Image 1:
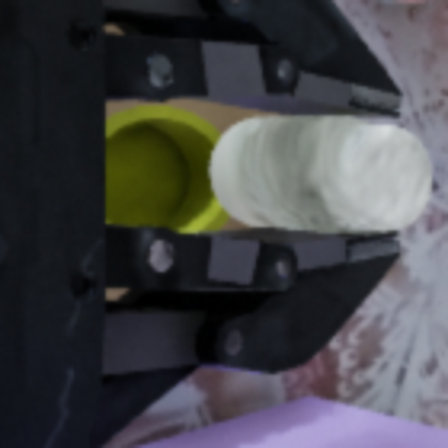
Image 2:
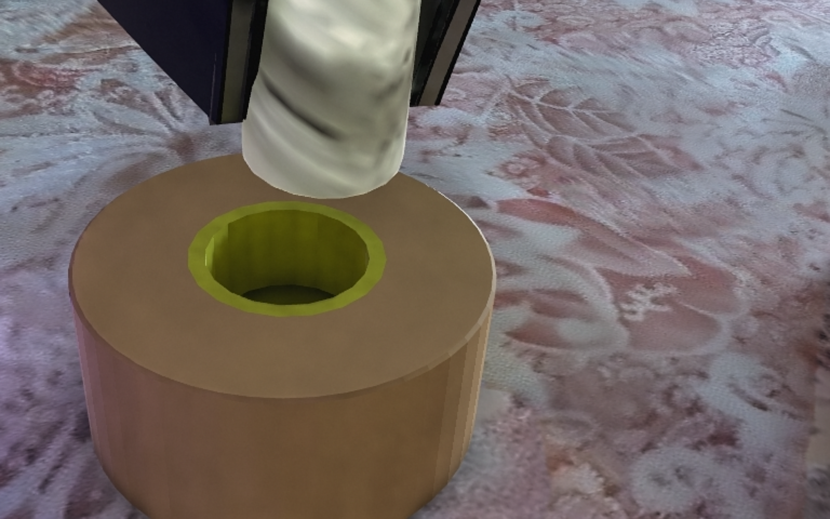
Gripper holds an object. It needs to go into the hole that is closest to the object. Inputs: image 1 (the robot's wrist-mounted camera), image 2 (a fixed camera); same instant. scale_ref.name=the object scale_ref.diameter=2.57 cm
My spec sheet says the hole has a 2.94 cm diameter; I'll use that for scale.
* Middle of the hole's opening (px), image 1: (163, 180)
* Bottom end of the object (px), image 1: (263, 172)
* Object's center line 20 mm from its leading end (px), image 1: (319, 175)
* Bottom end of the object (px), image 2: (322, 158)
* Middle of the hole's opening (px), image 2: (288, 254)
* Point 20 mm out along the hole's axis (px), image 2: (288, 159)
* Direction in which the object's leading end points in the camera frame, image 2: [-0.10, 0.79, 0.61]
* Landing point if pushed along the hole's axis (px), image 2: (319, 281)
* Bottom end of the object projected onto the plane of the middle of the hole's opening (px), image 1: (205, 168)

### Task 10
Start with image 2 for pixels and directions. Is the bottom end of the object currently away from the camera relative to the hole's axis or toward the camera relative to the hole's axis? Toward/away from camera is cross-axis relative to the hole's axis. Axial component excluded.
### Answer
Toward

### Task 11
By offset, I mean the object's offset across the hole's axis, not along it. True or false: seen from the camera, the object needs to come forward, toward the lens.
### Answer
False

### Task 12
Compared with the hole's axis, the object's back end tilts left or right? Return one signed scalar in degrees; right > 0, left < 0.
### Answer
+1

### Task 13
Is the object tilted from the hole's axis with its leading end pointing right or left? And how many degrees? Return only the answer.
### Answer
1° left

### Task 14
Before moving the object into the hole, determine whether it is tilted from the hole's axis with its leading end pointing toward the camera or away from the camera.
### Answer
Away
